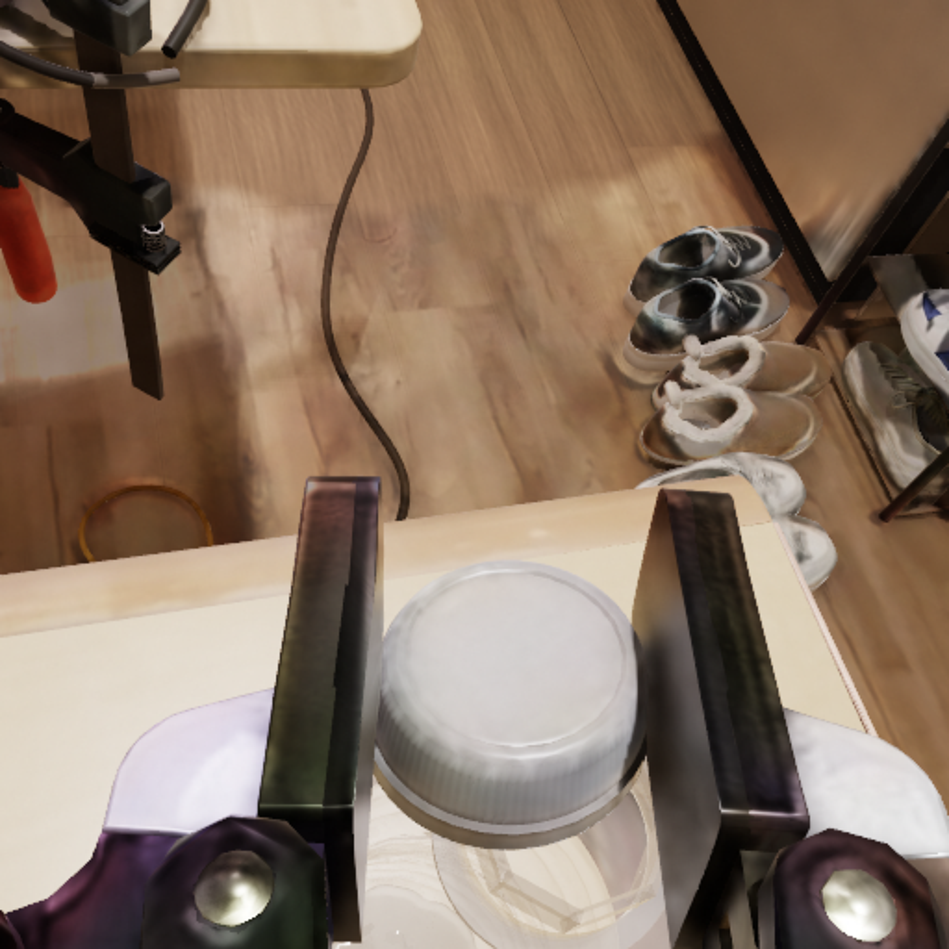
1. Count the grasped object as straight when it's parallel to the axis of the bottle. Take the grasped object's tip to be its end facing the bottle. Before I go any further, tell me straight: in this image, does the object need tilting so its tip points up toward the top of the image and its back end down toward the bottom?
Yes

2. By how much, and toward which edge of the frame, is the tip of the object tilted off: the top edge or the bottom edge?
14° toward the bottom edge

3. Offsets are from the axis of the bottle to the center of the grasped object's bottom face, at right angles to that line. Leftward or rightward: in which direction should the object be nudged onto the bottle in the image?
Rightward

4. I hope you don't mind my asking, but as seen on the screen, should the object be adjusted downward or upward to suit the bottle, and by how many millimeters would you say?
Downward, 4 mm

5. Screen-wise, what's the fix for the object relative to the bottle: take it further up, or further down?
Take it further down on the screen.

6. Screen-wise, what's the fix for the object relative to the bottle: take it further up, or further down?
Take it further down on the screen.

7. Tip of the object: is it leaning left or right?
Right.

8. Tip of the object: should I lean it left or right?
Left.

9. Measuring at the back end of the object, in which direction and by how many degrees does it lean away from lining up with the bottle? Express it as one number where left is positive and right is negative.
+8°
